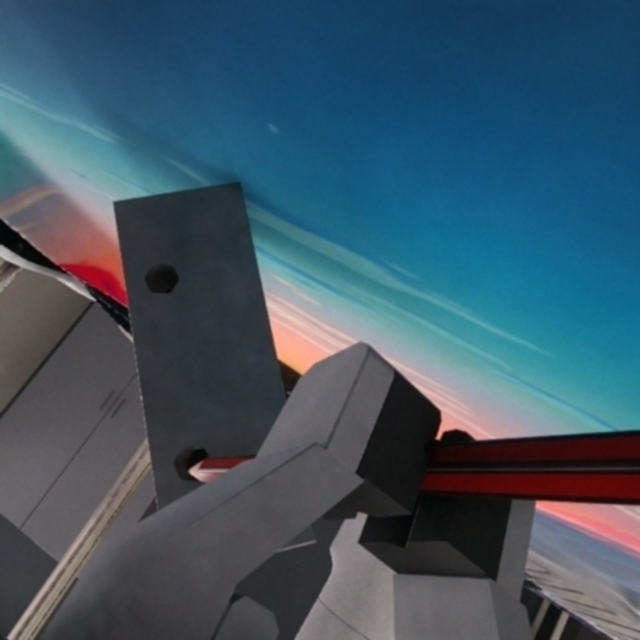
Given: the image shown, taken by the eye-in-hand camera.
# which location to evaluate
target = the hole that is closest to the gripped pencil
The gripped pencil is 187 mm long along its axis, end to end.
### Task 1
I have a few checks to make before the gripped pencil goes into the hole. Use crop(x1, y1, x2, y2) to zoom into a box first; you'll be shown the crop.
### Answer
crop(90, 420, 230, 560)
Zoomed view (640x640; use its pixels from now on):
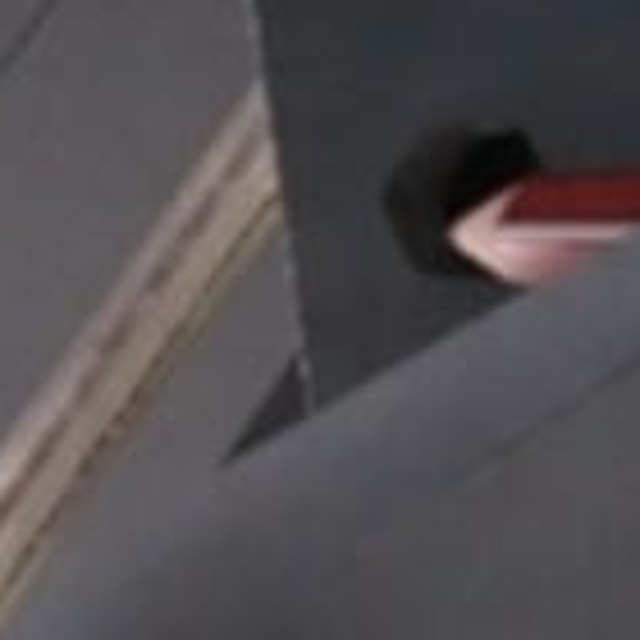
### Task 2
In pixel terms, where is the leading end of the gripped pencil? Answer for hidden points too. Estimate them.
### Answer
[450, 233]
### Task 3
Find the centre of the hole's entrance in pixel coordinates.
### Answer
[467, 197]
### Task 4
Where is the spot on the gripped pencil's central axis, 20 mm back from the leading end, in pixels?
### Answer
[559, 232]
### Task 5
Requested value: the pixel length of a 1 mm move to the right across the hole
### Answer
15.0
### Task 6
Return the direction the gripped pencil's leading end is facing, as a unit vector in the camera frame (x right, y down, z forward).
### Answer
[-0.51, 0.23, 0.83]
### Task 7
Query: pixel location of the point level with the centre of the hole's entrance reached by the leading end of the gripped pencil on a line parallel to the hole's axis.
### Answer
[468, 232]
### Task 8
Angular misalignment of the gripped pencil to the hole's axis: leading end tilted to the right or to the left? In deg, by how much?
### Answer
Left, 26°
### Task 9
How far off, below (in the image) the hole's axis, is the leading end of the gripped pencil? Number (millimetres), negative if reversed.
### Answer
2
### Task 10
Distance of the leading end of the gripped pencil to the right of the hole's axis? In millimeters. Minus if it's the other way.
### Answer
0
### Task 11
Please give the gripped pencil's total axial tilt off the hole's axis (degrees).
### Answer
26°
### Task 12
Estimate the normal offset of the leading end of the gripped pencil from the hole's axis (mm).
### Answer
2 mm
